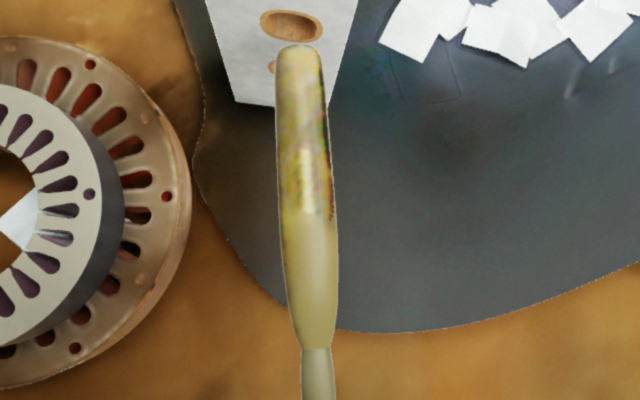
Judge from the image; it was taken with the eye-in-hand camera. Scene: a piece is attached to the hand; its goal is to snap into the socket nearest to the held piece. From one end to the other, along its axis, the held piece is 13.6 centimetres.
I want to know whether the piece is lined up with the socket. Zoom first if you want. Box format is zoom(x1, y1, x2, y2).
zoom(180, 0, 440, 260)
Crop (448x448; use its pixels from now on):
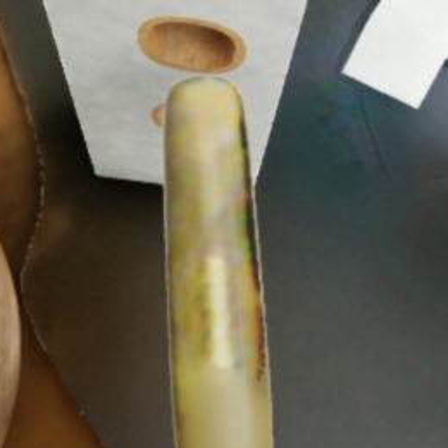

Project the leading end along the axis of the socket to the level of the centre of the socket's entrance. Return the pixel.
[209, 32]

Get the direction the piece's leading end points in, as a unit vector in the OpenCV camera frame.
[-0.06, -0.99, 0.14]

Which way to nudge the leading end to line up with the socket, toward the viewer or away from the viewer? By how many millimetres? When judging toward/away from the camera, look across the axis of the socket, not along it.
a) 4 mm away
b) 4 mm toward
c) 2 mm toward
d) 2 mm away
a

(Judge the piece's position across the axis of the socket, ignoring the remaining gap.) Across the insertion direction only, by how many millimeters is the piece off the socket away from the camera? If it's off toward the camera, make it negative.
-4 mm

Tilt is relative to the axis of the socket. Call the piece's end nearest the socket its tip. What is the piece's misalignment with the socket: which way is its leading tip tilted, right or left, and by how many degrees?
Left, 9 degrees

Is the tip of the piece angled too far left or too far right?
Too far left

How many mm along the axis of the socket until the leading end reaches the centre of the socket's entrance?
9 mm

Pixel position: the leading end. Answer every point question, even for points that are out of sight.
[202, 88]

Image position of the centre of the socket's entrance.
[191, 46]

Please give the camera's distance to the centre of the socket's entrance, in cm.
11.9 cm

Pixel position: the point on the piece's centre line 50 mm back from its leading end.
[222, 429]

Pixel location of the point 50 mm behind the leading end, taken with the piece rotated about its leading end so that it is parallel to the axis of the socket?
[162, 427]

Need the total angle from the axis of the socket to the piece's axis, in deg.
9°
